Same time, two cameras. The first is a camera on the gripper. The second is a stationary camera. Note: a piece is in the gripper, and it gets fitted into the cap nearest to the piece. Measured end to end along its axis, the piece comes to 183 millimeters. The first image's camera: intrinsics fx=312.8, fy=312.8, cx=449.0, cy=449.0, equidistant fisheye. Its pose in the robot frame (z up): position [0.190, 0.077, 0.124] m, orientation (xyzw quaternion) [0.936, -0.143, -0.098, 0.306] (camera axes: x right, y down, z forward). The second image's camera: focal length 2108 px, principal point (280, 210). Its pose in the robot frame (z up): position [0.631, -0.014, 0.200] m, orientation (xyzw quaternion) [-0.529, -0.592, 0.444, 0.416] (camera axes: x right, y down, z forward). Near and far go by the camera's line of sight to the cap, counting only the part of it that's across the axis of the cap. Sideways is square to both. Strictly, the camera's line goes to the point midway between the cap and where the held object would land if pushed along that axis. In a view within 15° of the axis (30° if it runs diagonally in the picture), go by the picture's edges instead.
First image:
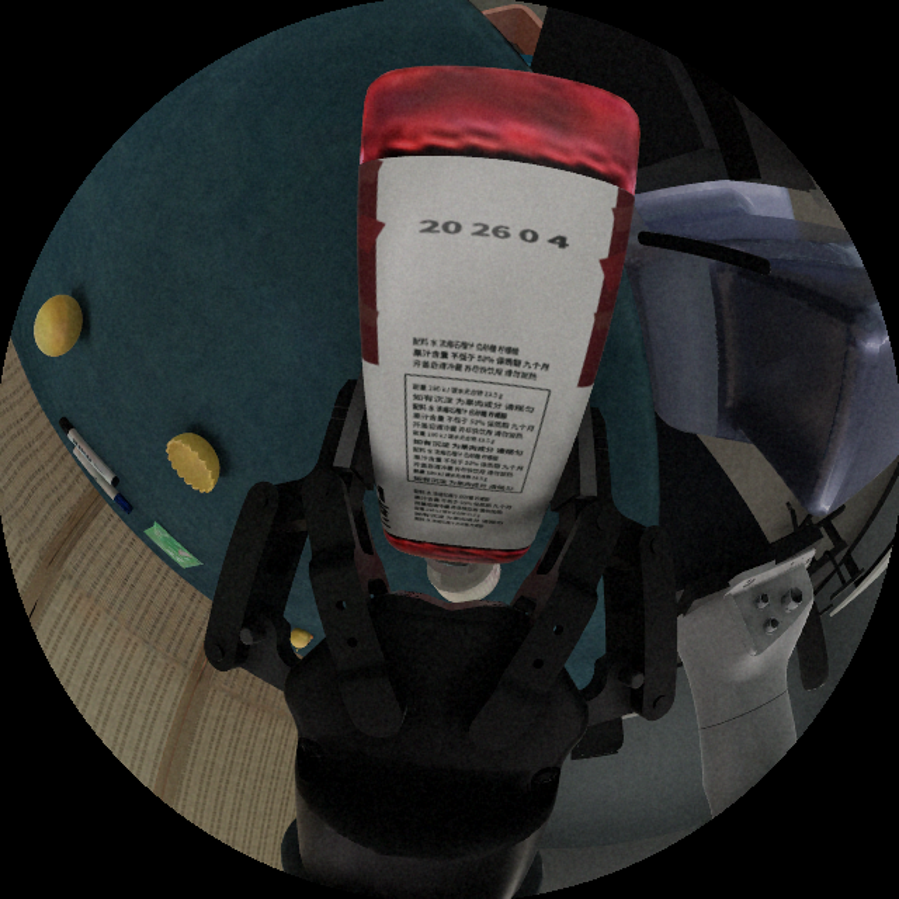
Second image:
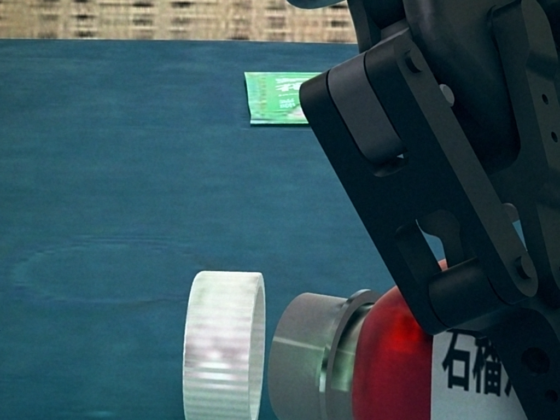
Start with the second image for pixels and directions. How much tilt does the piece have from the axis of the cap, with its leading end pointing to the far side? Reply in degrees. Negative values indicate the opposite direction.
+22

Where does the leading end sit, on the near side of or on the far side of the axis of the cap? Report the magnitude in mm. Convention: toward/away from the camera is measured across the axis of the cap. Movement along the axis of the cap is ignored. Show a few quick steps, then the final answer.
The second image: leading end at (299, 358), cap at (257, 353)
The first image: leading end at (454, 549), cap at (460, 561)
Let g be the gap along the axis, d the offset away from the second image's camera, and s the offset downward in the second image
s ≈ 0.6 mm
In the second image it looks 10.5 mm out along the axis: 1.0 g + 0.09 d = 10.5
In the first image it looks 0.2 mm across the axis (right is positive): -0.67 d + 0.74 s = 0.2
Solving: g = 10.5 mm, d = 0.4 mm
Final answer: far side, 0.4 mm

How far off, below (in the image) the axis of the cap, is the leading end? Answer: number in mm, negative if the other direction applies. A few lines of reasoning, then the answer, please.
Leading end at (299, 358), cap at (257, 353)
Gap along the axis ≈ 10.5 mm
Pushed straight in, it lands at (257, 356)
Its miss has a component of 2.5 px toward the bottom of the picture
Scale that way ≈ 4.04 px/mm
Offset = 2.5 / 4.04 = 0.6 mm
Final answer: +0.6

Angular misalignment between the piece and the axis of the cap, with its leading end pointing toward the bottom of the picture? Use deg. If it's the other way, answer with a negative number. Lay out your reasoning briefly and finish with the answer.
Leading end at (299, 358)
50 mm back along its center line: (486, 390)
If it were straight, that would be at (502, 369)
The difference has a component of 21.5 px toward the bottom of the picture
At about 4.16 px/mm, that's 21.5 / 4.16 = 5.2 mm
Its rear end leans asin(5.2 / 50) = 6° that way, so its leading end points toward the top of the picture
Final answer: -6
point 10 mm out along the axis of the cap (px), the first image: (454, 551)
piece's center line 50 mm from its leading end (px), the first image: (462, 483)
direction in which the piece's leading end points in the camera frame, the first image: [-0.06, 0.78, 0.63]
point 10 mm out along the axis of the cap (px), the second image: (297, 356)
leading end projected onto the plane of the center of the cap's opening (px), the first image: (460, 560)

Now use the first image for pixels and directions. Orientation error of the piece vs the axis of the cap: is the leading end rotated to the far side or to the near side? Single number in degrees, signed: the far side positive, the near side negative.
+13

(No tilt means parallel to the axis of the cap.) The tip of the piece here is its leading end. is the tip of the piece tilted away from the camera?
yes
